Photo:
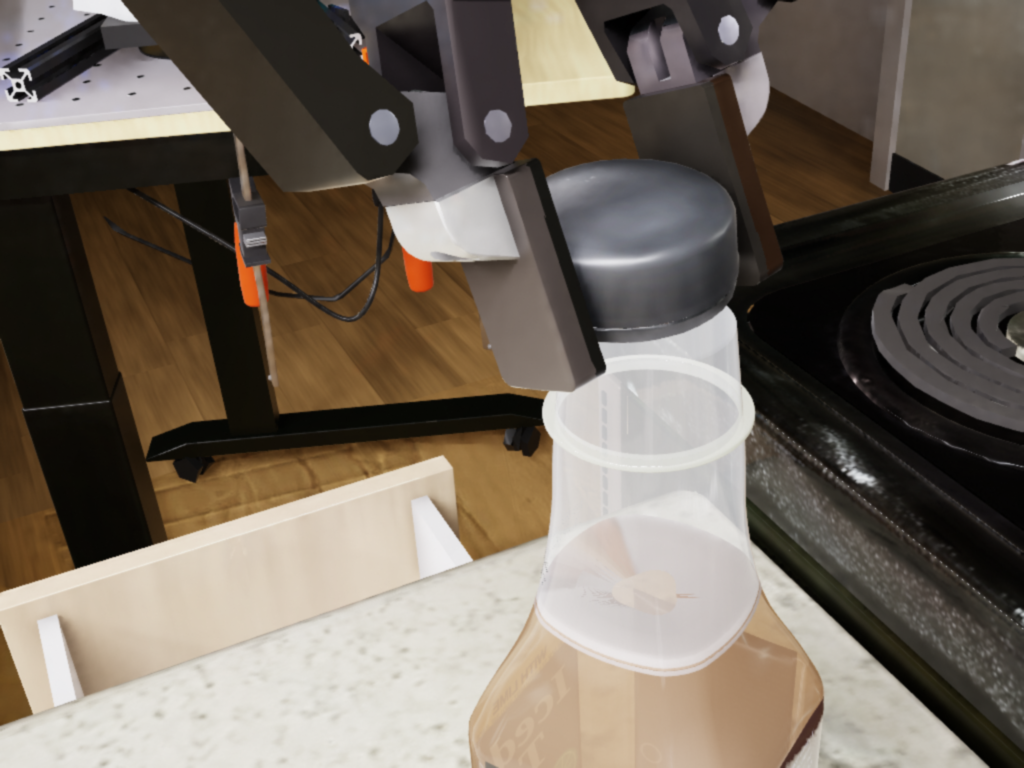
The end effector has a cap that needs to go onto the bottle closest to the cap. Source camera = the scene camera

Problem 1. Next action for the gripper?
Tilt the cap's tail end 4 deg further from the camera, pivoting on its lower end. Move the cap 4.3 mm to the right and 7.0 mm nearer to the camera. Then slide it straight on.
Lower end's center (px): [624, 283]
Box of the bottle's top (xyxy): [562, 280, 737, 364]
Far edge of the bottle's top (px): [647, 280]
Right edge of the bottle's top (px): [738, 319]
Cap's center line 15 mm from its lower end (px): [622, 208]
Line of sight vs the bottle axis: 61 deg
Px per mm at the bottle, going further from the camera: 2.7
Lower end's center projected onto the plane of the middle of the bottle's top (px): [624, 302]
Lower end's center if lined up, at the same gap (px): [648, 300]
